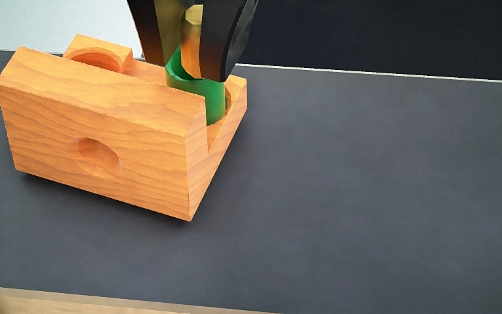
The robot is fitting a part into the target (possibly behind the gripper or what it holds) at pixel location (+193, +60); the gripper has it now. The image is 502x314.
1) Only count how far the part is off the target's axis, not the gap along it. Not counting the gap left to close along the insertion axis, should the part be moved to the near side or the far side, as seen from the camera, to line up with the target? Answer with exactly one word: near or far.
far
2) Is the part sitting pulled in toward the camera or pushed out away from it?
Pulled in toward the camera, 5.7 mm.
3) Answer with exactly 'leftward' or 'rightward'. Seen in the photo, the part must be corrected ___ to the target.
leftward
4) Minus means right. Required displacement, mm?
2.0 mm
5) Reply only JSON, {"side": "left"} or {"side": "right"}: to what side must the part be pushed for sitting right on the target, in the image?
{"side": "left"}
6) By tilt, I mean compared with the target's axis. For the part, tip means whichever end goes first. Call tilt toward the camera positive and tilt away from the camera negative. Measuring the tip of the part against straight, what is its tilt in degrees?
-2°
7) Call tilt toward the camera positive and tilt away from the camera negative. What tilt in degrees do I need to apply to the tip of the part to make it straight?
+2°
